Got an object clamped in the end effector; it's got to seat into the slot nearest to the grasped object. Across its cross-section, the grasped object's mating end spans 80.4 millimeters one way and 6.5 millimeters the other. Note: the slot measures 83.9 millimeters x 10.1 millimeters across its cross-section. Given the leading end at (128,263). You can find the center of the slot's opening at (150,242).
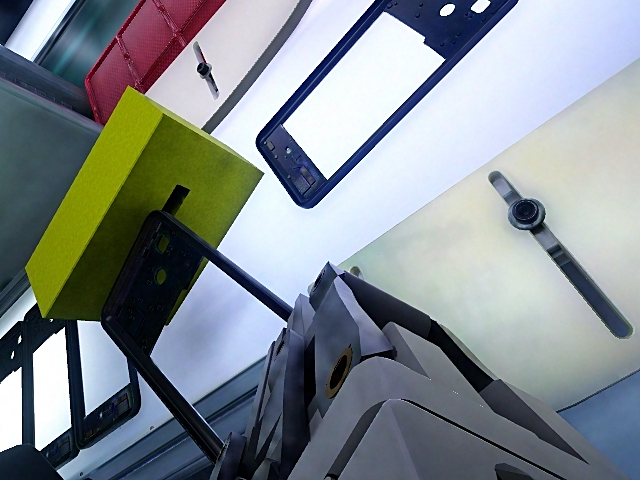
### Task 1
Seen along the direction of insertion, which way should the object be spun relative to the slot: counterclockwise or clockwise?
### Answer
It should be spun clockwise.
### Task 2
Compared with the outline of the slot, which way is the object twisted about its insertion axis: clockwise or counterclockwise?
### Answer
It's twisted counterclockwise.
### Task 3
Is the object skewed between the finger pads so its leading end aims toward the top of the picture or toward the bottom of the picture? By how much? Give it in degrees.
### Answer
down, 1 degree
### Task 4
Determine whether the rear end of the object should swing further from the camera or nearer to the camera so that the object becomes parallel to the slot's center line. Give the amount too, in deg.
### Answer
nearer, 1 degree
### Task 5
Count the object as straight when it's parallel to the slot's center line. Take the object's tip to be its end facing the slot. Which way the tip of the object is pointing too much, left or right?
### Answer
It points too much to the left.
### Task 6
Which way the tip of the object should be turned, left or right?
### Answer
It should be turned to the right.
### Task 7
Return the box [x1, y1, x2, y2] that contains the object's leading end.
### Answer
[98, 211, 157, 313]
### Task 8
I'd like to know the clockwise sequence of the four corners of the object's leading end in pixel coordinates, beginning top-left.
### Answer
(148,211), (157,213), (108,313), (98,313)
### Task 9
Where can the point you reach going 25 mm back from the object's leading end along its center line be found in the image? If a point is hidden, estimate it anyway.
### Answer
(149,284)
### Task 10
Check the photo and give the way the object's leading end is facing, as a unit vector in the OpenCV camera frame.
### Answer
[-0.75, -0.45, 0.49]
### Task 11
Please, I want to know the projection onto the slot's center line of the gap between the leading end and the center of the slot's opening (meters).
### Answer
0.0073 m
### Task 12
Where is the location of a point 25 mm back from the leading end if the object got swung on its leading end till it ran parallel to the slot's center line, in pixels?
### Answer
(143,287)
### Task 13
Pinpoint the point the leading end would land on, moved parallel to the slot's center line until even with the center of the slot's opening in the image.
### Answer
(123,257)
